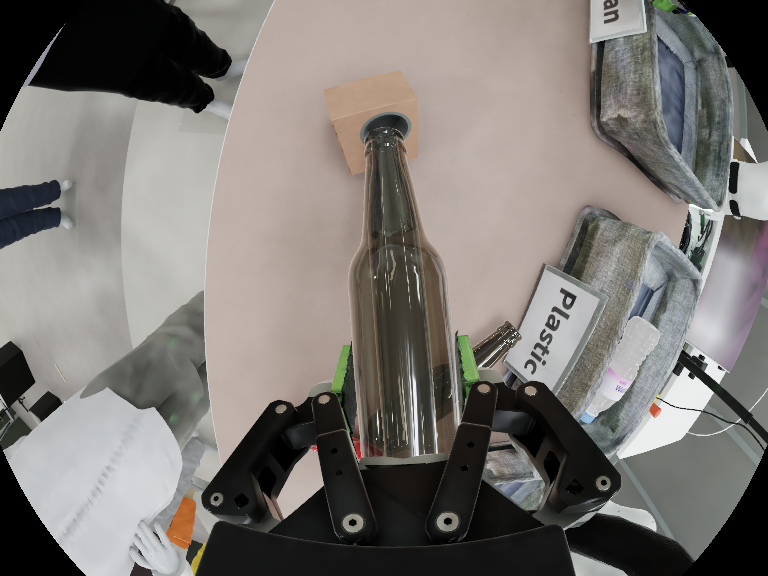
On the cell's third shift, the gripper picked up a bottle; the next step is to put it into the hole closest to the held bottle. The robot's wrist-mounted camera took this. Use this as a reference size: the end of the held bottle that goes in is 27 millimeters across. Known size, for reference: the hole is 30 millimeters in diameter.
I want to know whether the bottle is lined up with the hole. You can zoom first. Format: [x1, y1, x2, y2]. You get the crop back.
[260, 40, 490, 270]
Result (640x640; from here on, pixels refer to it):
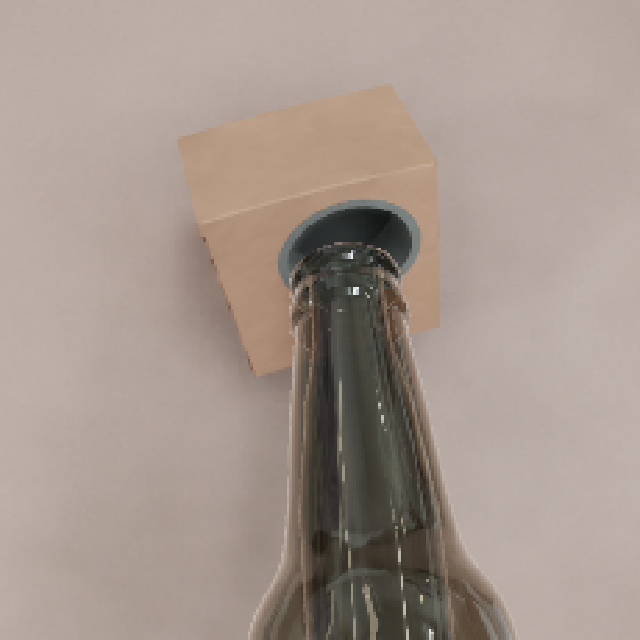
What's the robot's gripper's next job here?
Swing the bottle's rear end 11.0° right, pivoting on its leading end. Shift the bottle 3.0 mm right and 1.5 mm towards the camera. Then guide it straight in.
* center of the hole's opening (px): (350, 254)
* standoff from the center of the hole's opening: 4.4 mm
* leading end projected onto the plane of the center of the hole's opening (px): (340, 262)
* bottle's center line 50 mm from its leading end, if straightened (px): (408, 444)
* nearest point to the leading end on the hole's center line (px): (355, 266)
